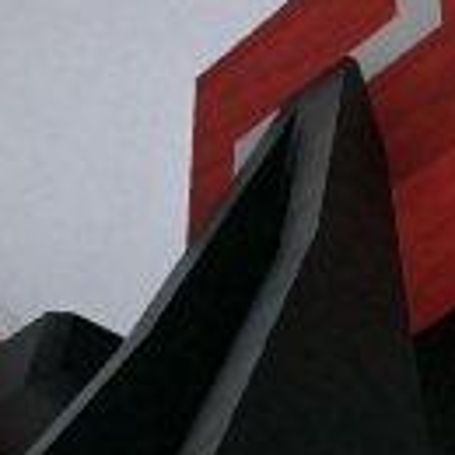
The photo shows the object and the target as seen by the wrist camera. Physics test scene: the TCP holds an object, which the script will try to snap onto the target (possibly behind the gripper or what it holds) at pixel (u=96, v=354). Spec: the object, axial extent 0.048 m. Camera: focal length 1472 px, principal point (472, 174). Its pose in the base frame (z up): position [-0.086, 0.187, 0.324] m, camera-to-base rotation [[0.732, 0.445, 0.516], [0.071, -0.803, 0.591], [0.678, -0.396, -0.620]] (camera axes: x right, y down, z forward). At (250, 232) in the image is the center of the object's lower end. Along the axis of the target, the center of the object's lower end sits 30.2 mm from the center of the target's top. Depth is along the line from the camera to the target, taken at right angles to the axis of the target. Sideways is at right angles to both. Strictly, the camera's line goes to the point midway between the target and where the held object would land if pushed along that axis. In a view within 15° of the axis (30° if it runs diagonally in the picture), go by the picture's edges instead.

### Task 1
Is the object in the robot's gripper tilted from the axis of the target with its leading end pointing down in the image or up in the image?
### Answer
down

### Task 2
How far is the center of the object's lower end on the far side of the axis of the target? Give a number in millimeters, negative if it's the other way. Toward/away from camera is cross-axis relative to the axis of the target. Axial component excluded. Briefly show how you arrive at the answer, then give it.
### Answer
Leading end at (250, 232), target at (96, 354)
Gap along the axis ≈ 30.2 mm
Pushed straight on, it lands at (118, 316)
Its miss has a component of 38.9 px away from the camera
Scale that way ≈ 6.31 px/mm
Offset = 38.9 / 6.31 = 6.2 mm
So: 6.2

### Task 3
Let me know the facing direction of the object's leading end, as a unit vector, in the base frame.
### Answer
[-0.06, -0.16, -0.98]

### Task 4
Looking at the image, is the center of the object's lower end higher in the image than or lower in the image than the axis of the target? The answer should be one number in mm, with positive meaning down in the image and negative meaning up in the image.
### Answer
-2.7

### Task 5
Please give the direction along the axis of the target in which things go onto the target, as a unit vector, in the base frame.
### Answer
[0.00, 0.00, -1.00]

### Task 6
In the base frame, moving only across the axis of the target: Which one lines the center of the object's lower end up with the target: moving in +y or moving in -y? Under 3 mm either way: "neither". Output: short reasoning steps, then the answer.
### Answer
Move down in the image ≈ 2.7 mm, along [0.79, -0.62, 0.00]
Move away from the camera ≈ -6.2 mm, along [0.62, 0.79, 0.00]
y: 2.7 × -0.62 + -6.2 × 0.79 = -6.6 mm
So: -y

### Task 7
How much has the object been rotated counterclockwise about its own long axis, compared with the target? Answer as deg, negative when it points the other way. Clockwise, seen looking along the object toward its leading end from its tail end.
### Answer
10

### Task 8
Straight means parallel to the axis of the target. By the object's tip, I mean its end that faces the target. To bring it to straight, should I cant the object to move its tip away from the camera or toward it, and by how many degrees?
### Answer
Tip away from the camera, 9°
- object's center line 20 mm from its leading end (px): (364, 149)
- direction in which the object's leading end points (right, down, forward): [-0.72, 0.50, 0.48]
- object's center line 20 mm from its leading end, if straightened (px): (354, 166)
